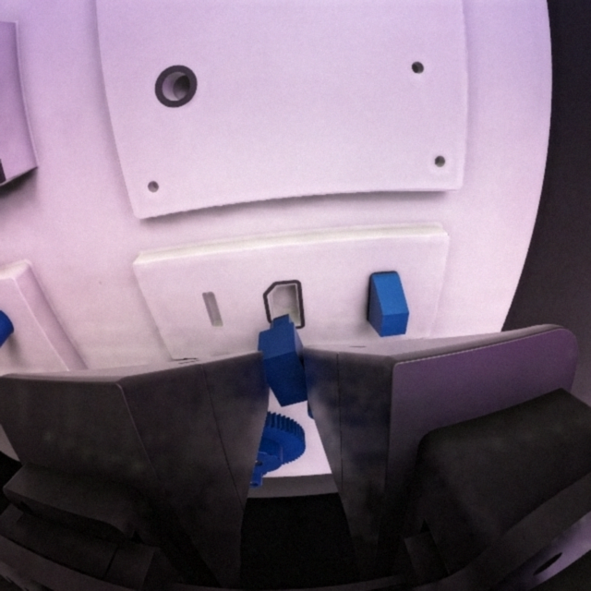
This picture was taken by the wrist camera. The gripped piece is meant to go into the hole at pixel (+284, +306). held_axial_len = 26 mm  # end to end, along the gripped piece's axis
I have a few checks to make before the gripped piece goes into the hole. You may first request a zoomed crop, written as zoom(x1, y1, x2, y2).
zoom(220, 250, 410, 440)
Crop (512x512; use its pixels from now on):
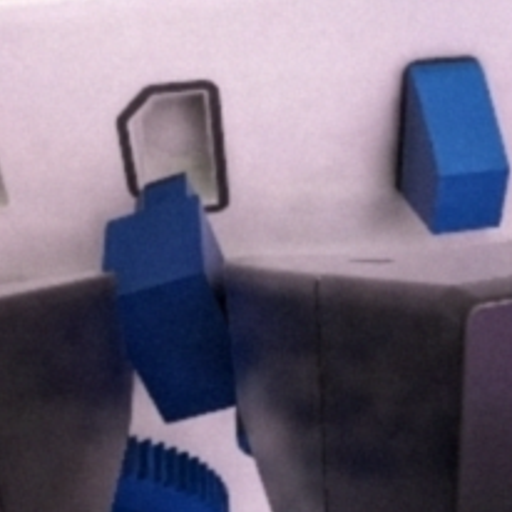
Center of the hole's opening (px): (173, 152)
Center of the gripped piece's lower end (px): (178, 227)
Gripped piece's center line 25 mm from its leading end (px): (183, 348)
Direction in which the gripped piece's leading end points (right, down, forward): [-0.05, -0.45, 0.89]
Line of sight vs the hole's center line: 37 deg
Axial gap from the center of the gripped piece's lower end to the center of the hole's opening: 4.3 mm
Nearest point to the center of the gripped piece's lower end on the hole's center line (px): (173, 172)
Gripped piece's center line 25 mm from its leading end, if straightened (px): (179, 368)
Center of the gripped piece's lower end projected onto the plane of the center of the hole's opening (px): (178, 207)

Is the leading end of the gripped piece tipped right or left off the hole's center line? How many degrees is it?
Left, 1 deg

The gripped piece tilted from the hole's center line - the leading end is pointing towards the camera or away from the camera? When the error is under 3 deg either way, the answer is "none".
Away

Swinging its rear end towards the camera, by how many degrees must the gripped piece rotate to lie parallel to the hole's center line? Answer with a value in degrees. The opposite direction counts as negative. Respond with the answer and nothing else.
-8

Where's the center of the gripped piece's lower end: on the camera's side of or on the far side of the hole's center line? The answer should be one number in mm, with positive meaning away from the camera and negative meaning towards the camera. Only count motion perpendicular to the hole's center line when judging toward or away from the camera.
9.9

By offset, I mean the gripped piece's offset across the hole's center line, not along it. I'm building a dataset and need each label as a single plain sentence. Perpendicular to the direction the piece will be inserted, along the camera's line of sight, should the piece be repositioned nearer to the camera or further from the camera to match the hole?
It should be repositioned nearer to the camera.
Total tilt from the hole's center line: 8 deg
